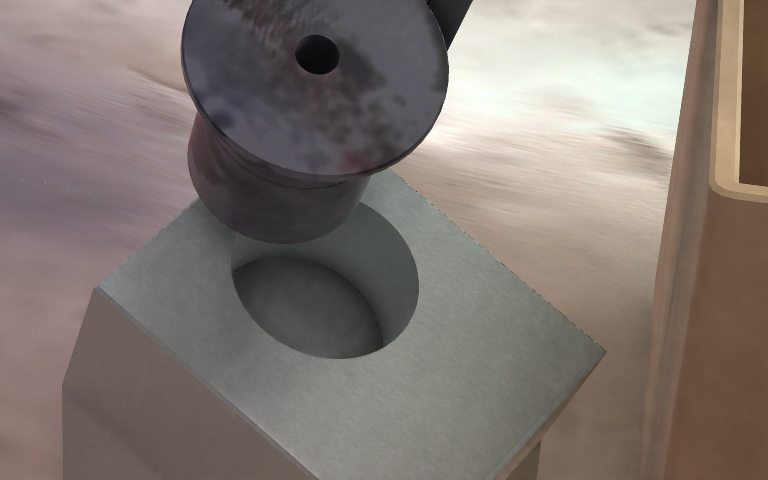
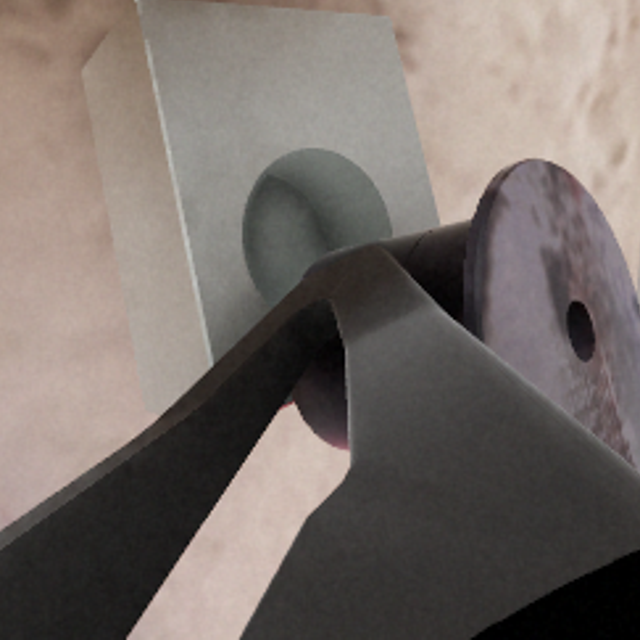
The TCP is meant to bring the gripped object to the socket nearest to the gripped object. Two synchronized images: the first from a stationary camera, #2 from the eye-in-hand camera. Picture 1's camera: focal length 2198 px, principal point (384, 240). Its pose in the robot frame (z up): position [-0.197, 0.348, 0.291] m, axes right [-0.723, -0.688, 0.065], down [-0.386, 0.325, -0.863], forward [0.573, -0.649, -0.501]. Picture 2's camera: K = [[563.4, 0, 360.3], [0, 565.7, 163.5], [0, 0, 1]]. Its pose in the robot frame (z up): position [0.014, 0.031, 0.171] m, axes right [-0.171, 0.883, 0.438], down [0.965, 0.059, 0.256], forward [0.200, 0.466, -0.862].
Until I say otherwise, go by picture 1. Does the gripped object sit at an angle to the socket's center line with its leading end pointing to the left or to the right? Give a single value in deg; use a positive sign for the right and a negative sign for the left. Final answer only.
1
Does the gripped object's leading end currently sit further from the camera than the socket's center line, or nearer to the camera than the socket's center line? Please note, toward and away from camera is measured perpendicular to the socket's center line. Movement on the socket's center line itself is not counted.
further
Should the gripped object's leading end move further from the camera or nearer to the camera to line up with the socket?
nearer
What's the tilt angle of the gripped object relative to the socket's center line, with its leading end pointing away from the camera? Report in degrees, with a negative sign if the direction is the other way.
7
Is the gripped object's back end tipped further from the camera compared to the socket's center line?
no
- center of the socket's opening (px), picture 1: (325, 272)
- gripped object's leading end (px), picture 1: (276, 164)
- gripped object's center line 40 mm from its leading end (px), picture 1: (313, 64)
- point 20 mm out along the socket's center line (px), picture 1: (352, 219)
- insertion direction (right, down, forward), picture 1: [-0.27, 0.51, 0.82]
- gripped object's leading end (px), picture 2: (354, 344)
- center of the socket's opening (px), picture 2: (324, 236)
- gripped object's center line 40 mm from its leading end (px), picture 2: (556, 331)
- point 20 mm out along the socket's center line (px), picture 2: (388, 223)
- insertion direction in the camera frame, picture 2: [-0.62, 0.22, 0.75]
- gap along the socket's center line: 9 mm
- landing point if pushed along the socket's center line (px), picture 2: (325, 343)
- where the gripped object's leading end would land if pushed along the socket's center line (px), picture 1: (266, 189)
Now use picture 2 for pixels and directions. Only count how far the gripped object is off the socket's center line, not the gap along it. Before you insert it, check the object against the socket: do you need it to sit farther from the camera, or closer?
Farther
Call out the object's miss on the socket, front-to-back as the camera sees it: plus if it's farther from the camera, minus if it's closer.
-2 mm
